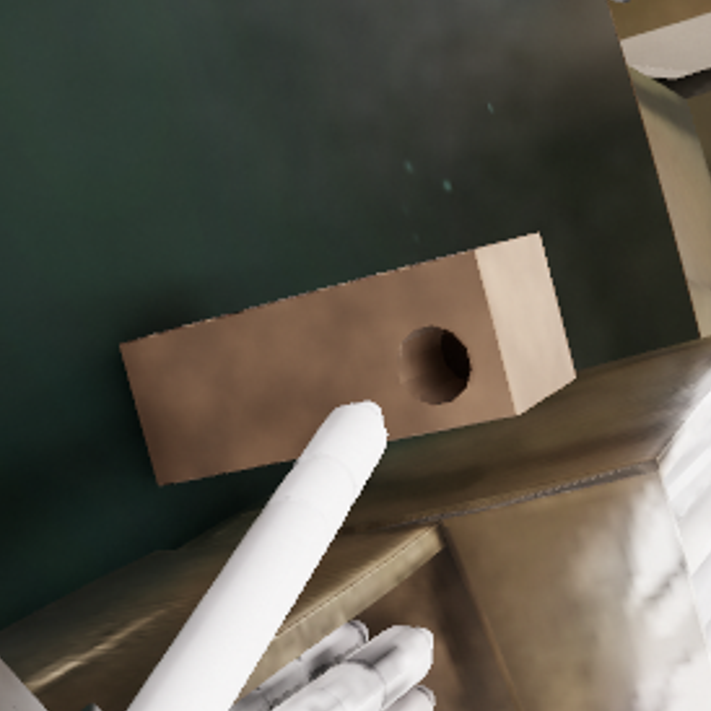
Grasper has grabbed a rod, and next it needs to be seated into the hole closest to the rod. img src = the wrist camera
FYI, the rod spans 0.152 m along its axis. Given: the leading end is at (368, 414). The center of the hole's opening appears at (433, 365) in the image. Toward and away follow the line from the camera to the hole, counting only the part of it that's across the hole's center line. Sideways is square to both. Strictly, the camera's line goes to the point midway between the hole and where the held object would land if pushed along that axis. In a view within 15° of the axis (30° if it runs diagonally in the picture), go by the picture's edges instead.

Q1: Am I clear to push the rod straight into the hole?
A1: No. Swing the rod's tail end 15° toward the top of the picture, pivoting on its leading end. Move the rod 3.1 mm toward the top of the picture and 5.0 mm toward the viewer. Then guide it straight in.
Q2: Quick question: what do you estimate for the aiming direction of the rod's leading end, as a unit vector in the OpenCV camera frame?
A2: [0.32, -0.43, 0.85]
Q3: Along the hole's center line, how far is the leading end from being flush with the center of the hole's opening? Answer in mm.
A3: 24.4 mm
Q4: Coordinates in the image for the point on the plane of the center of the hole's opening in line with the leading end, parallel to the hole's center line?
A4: (419, 389)
